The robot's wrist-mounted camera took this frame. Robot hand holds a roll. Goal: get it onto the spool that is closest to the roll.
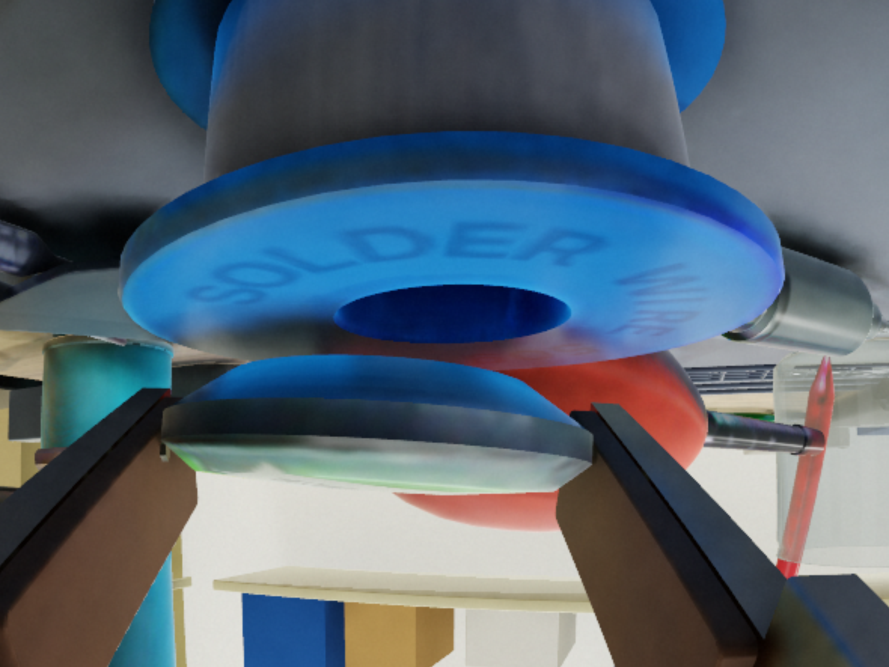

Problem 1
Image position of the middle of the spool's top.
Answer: (453, 318)
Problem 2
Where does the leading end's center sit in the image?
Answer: (380, 385)
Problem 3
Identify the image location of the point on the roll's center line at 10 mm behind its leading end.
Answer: (375, 472)
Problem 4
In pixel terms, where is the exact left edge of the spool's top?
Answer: (142, 331)
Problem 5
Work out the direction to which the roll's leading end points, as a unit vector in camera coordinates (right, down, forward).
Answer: [0.06, -1.00, 0.04]
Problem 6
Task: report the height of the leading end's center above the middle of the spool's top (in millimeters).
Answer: 3 mm
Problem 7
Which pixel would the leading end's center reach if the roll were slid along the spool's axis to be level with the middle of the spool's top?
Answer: (379, 359)
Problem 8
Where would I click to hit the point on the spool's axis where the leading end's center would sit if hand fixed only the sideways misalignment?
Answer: (454, 352)
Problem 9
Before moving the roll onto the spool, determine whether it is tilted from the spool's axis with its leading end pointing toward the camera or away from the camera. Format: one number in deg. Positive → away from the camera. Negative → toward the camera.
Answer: 1
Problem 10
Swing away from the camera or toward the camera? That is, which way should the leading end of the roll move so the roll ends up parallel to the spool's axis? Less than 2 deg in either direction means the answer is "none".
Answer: none
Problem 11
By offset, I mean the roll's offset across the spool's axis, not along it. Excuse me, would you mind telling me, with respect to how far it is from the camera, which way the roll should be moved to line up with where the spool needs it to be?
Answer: Nearer the camera
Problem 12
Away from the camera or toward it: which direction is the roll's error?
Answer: Away from the camera.
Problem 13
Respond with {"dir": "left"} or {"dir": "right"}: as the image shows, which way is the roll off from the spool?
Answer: {"dir": "left"}
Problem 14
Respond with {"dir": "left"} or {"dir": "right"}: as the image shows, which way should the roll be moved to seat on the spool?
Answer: {"dir": "right"}
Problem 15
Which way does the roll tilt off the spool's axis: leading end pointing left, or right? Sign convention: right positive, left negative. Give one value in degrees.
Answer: 4
